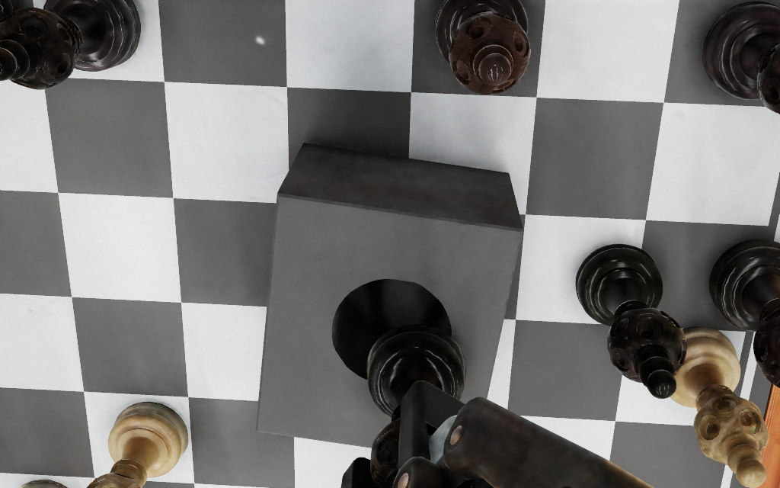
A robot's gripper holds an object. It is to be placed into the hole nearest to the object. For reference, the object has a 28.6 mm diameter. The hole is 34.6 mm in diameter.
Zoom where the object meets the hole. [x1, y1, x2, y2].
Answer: [280, 228, 540, 488]
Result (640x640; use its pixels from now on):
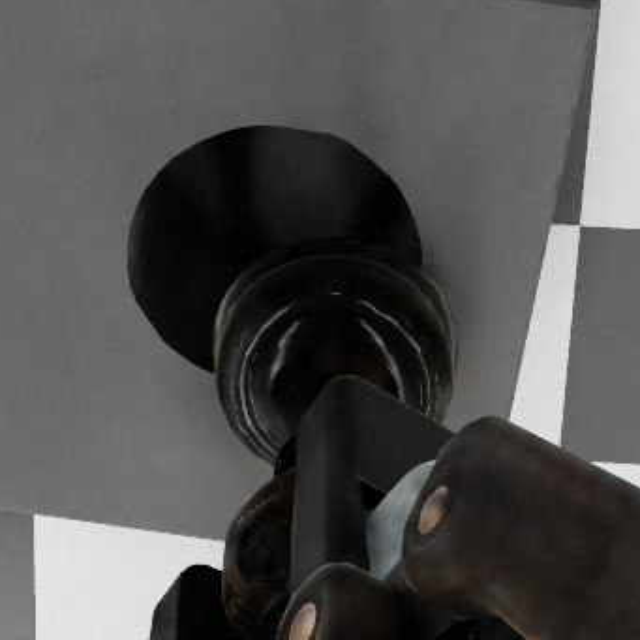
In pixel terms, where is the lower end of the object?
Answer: [336, 342]
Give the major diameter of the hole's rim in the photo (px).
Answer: 296
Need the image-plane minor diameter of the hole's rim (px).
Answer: 259
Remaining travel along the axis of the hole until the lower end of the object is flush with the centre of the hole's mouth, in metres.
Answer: 0.0037 m
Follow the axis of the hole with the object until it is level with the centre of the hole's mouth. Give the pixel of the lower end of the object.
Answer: [337, 326]
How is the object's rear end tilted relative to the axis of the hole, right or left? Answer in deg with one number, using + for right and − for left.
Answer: 0
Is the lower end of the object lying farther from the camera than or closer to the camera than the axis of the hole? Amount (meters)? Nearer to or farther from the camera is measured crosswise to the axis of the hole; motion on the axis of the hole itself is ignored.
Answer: 0.0083 m farther
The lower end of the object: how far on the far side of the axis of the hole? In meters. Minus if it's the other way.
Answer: 0.0083
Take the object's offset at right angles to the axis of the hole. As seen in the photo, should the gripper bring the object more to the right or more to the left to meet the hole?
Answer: It should bring it more to the left.
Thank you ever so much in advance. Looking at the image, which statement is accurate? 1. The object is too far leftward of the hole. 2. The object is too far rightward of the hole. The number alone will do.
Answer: 2
